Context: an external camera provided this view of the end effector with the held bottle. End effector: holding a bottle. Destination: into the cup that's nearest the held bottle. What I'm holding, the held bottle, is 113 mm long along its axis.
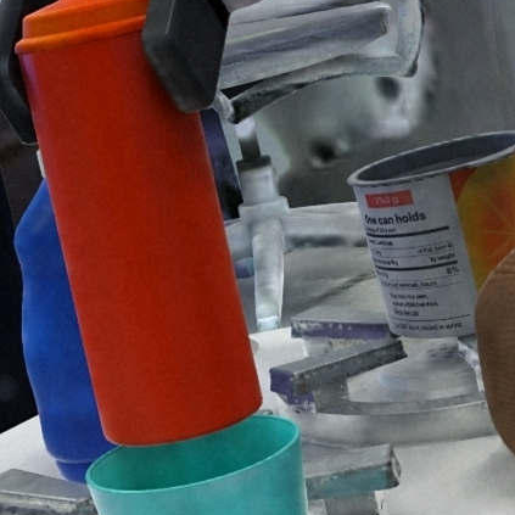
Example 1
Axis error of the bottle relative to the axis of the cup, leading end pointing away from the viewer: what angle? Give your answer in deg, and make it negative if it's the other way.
-1

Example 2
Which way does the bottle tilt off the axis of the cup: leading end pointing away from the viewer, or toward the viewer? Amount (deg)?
Toward, 1°
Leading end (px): [184, 421]
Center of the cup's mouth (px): [192, 451]
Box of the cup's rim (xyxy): [91, 415, 294, 490]
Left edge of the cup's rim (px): [89, 475]
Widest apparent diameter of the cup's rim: 209 px
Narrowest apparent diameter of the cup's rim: 59 px
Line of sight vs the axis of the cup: 74°
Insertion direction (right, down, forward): [0.20, 0.94, 0.26]
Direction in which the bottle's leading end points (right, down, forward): [0.20, 0.95, 0.24]
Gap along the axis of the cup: 7.2 mm
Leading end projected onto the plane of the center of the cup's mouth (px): [191, 451]
